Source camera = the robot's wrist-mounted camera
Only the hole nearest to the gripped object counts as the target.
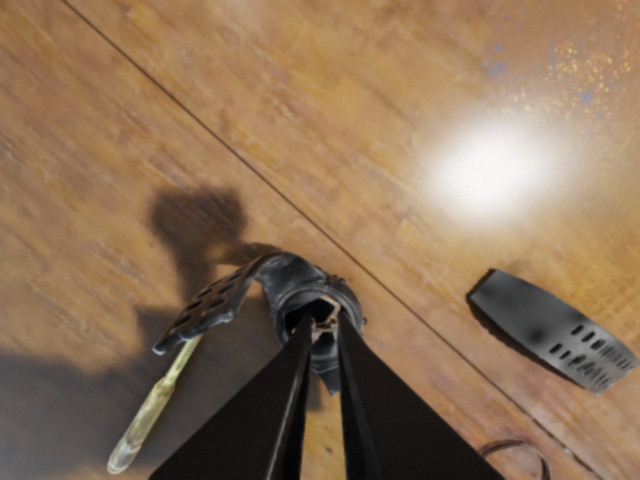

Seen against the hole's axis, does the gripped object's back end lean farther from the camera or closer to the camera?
Farther
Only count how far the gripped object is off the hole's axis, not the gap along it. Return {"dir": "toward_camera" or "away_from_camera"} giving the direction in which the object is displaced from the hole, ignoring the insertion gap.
{"dir": "toward_camera"}
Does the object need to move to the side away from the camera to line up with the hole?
Yes
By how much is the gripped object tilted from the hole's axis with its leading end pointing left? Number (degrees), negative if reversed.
8
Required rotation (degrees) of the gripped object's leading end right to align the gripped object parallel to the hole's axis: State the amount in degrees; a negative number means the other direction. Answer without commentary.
8
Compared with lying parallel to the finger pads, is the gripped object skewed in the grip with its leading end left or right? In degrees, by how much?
Hard to tell from this view: somewhere between 16 deg left and 16 deg right. I'd look again from closer, or from another side.
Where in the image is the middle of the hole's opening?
(315, 326)
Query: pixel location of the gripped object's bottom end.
(324, 325)
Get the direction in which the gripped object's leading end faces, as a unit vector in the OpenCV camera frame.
[0.03, -0.53, 0.85]
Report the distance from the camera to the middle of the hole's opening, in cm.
12.1 cm
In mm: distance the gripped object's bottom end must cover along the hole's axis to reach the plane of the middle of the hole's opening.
3.5 mm
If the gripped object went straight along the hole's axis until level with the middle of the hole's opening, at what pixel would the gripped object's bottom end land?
(325, 321)
